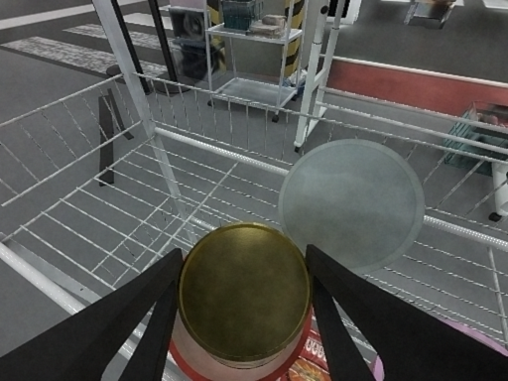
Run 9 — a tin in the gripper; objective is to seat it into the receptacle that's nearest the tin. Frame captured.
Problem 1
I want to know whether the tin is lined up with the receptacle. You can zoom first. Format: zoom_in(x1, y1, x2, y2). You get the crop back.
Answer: zoom_in(100, 91, 390, 381)
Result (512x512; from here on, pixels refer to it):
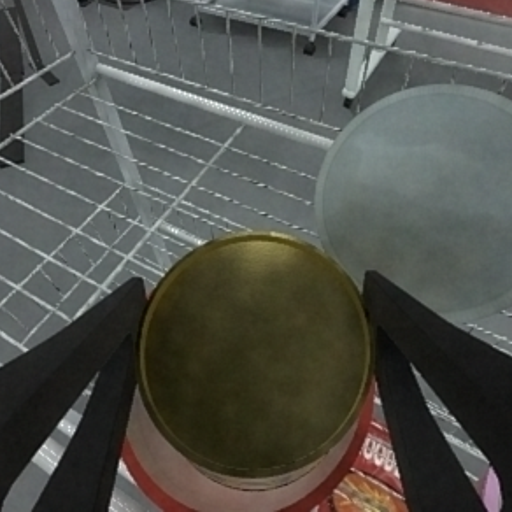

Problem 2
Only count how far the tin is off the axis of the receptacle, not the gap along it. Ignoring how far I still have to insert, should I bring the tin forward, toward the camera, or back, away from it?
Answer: I should bring it back.

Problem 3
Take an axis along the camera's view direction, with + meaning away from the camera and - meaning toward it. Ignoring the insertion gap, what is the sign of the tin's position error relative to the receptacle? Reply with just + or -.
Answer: -

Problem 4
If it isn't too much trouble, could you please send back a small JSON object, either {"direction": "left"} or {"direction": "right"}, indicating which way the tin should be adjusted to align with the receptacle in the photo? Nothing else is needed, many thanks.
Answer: {"direction": "left"}
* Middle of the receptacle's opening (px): [243, 359]
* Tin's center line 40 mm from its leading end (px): [256, 330]
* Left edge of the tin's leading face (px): [163, 389]
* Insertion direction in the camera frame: [-0.01, 0.67, 0.74]
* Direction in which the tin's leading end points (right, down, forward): [-0.02, 0.67, 0.75]
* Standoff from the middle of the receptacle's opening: 6.8 mm
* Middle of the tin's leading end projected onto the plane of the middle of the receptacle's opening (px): [257, 380]
